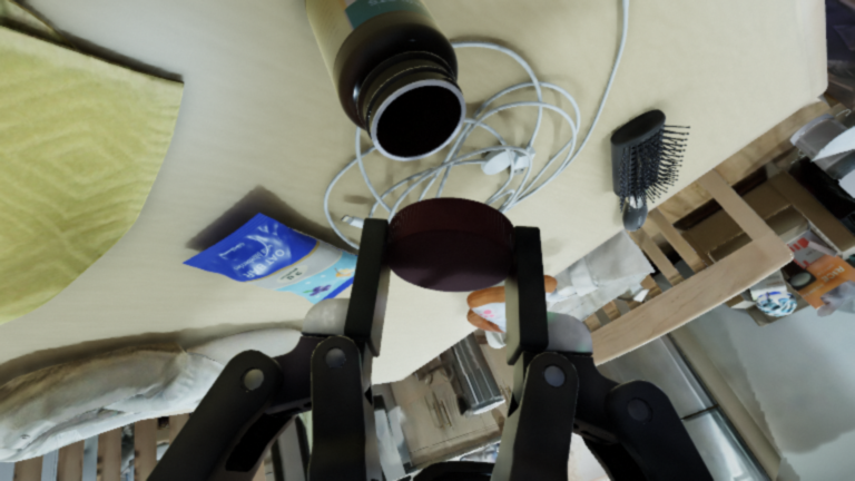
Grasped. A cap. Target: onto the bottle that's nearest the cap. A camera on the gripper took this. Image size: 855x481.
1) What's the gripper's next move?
Tilt the cap's rear end 23 deg right and 9 deg away from the camera, pivoting on its leading end. Move the cap 0.007 m right and 0.010 m towards the camera. Then guide it straight on.
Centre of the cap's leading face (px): (451, 236)
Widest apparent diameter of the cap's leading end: 128 px
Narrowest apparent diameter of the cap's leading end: 70 px
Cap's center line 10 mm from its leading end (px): (449, 263)
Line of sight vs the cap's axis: 57 deg
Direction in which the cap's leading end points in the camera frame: [0.08, -0.84, 0.53]
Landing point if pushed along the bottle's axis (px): (411, 150)
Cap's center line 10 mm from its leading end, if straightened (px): (463, 261)
